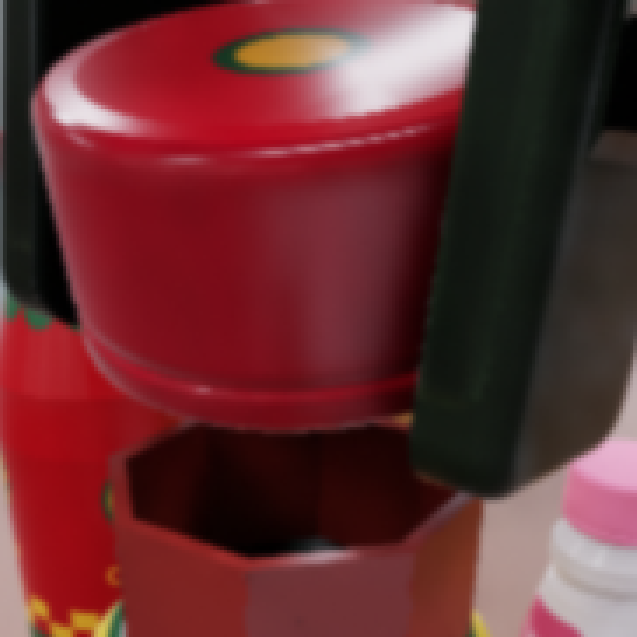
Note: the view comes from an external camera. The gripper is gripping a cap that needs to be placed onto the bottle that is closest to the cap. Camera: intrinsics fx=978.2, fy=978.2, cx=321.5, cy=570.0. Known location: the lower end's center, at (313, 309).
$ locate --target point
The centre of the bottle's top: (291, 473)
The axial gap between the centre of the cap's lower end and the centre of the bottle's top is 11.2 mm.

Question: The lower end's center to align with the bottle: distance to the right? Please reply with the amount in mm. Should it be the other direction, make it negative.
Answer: -1.7
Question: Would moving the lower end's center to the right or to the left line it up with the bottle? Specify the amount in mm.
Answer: 1.7 mm left
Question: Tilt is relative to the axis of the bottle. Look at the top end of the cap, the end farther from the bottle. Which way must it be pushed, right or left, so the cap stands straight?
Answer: Right
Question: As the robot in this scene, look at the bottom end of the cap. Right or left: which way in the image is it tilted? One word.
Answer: right
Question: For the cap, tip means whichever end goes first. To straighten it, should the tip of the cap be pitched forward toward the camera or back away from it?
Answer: The tip should be pitched forward toward the camera.
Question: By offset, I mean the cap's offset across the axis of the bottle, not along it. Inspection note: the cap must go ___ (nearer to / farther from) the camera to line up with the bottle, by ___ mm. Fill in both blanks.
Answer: Nearer to, 6.6 mm
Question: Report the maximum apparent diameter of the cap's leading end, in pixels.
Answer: 456
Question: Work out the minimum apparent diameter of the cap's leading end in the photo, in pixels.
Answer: 220
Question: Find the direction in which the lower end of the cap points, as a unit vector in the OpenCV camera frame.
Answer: [0.07, 0.74, 0.67]
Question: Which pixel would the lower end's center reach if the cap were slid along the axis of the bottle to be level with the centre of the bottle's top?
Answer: (312, 439)
